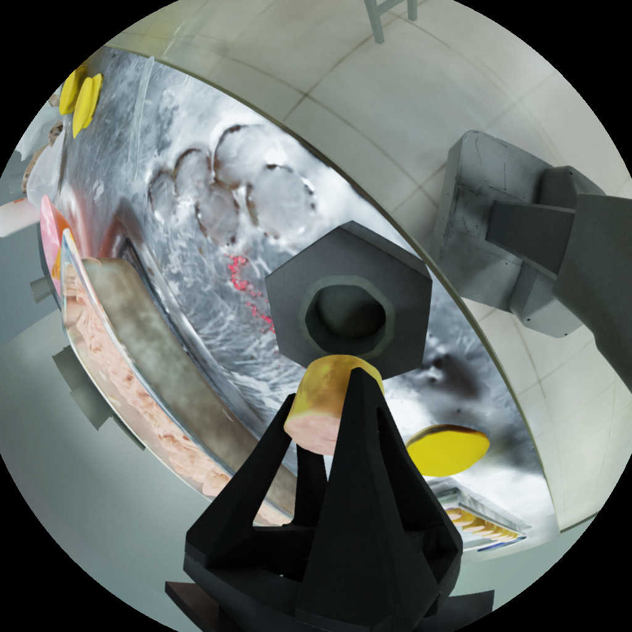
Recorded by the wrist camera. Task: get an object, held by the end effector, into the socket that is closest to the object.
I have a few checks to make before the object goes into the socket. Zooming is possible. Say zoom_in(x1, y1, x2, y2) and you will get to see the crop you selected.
zoom_in(230, 260, 460, 490)
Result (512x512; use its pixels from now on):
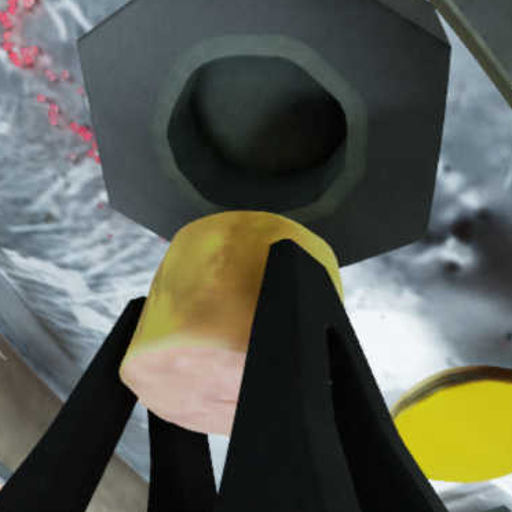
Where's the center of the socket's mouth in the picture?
[254, 142]
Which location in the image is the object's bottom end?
[252, 263]
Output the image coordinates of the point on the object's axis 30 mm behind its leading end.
[229, 392]
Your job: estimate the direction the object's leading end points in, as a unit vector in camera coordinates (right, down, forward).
[0.20, -0.57, 0.80]
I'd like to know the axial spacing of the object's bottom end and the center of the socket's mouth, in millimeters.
14.7 mm
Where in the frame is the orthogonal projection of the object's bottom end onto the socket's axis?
[237, 179]
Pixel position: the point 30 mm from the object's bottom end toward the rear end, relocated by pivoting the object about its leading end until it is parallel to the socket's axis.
[210, 377]
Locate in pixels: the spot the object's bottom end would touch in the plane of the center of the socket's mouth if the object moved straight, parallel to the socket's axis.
[266, 221]
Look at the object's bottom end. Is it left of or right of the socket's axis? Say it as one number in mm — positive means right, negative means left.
8.6
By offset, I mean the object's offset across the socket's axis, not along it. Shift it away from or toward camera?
Toward
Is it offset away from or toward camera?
Away
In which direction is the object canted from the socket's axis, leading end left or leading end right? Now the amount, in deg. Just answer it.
Left, 8.0 degrees
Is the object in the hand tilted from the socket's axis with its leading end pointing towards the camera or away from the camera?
Towards
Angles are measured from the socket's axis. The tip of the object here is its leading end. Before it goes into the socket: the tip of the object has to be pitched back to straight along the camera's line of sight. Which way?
Away from the lens
